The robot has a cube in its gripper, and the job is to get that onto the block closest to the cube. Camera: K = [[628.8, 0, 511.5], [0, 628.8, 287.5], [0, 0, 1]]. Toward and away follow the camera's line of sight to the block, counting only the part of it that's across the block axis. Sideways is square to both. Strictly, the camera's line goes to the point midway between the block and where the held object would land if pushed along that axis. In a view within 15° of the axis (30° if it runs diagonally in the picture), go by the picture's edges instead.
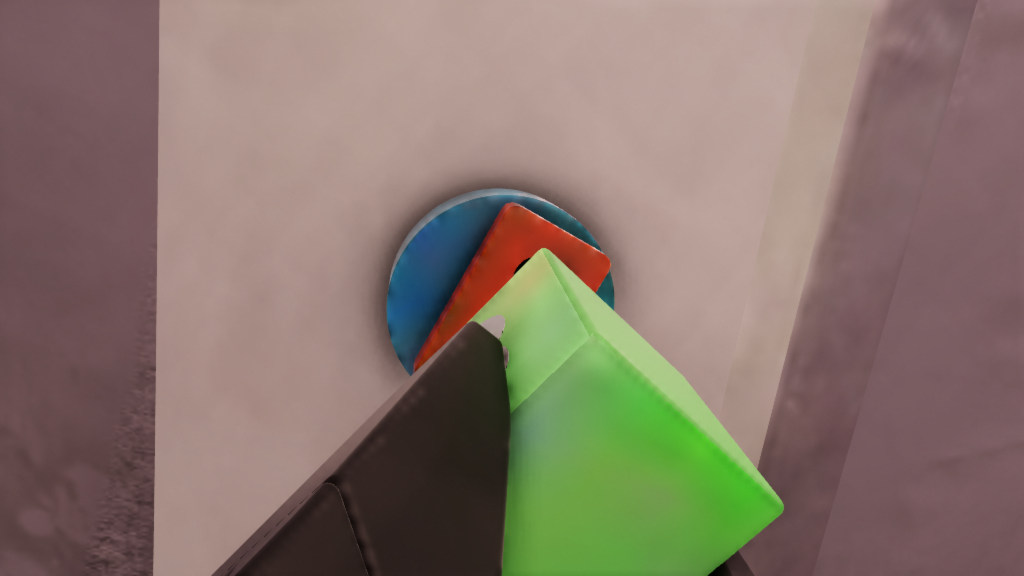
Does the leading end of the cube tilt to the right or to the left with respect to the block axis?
Right

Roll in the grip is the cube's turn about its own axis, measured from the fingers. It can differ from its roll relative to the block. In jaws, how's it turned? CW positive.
+2°

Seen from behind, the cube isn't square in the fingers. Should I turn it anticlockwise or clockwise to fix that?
anticlockwise

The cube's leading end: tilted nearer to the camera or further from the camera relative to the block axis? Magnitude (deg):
2° nearer

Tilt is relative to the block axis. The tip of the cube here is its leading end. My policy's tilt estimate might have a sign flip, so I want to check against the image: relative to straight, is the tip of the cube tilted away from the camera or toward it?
The tip is tilted toward the camera.

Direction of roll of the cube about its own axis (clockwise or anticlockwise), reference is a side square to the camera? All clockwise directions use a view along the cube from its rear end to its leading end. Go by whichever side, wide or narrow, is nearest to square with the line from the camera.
Anticlockwise

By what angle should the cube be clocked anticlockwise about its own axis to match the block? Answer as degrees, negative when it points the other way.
13

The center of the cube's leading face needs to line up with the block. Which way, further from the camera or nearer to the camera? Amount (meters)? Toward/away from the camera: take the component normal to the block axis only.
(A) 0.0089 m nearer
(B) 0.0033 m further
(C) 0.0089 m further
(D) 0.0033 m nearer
C

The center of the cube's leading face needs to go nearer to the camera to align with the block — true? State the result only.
No
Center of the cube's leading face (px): (542, 385)
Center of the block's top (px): (512, 320)
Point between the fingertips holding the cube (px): (541, 429)
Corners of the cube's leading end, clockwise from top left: (542, 243), (685, 377), (542, 508), (393, 394)
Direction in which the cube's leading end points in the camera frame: [-0.10, -0.32, 0.94]
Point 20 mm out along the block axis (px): (529, 354)
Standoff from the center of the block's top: 0.0515 m
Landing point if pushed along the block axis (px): (493, 285)
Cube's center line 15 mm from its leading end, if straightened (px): (570, 442)
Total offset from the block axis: 0.0089 m
